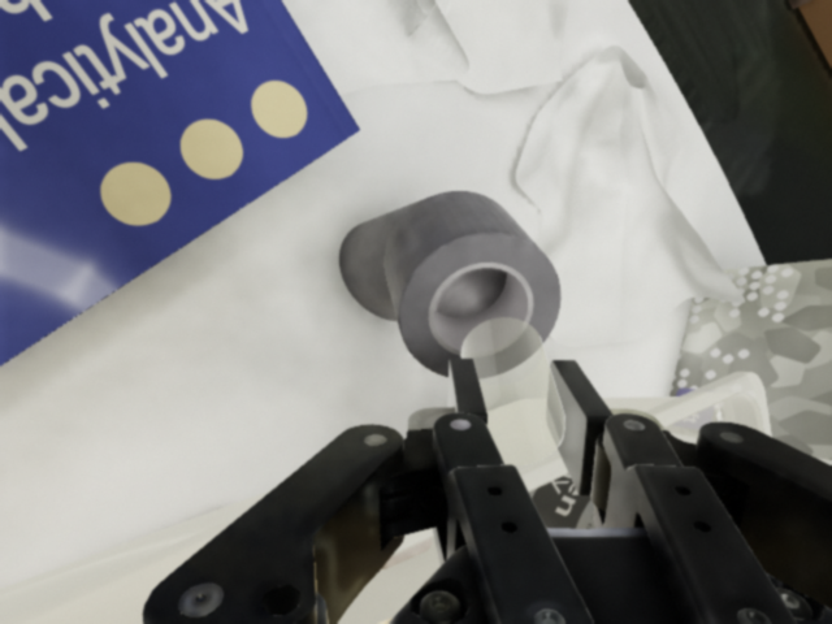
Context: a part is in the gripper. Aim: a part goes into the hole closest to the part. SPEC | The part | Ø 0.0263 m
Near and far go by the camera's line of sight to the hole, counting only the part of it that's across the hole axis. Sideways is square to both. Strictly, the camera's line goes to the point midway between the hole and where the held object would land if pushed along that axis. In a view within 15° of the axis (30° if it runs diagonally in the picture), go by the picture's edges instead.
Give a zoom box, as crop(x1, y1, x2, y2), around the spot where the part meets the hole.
crop(330, 220, 610, 500)
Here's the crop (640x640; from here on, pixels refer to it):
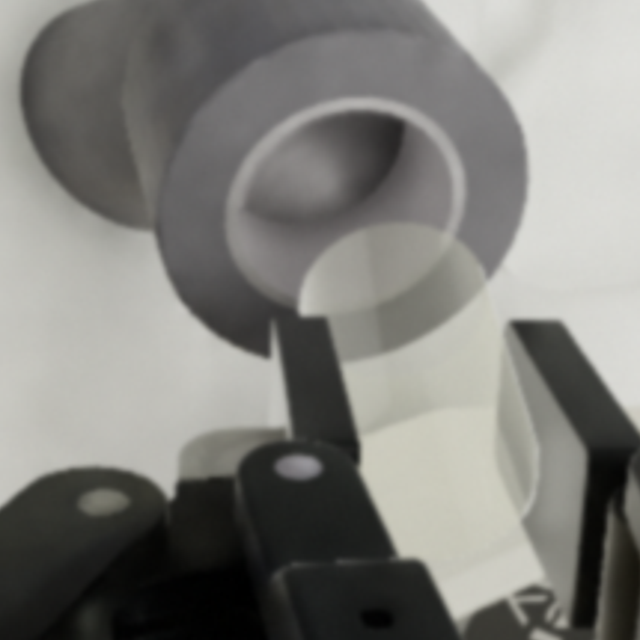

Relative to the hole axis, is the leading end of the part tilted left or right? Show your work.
Leading end at (393, 302)
30 mm back along its center line: (425, 441)
If it were straight, that would be at (463, 435)
The difference has a component of 36.9 px left
At about 8.29 px/mm, that's 36.9 / 8.29 = 4.5 mm
Its rear end leans asin(4.5 / 30) = 9° that way, so its leading end points right
=> Right

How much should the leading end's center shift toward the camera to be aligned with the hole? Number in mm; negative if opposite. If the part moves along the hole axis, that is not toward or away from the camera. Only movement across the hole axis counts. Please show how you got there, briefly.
Leading end at (393, 302), hole at (346, 210)
Gap along the axis ≈ 3.4 mm
Pushed straight in, it lands at (386, 290)
Its miss has a component of 89.4 px away from the camera
Scale that way ≈ 5.9 px/mm
Offset = 89.4 / 5.9 = 15.2 mm
=> 15.2

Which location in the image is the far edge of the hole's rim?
(388, 289)

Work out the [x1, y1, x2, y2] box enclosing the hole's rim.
[237, 109, 452, 303]

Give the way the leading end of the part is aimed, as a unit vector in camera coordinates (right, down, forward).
[0.00, -0.50, 0.86]
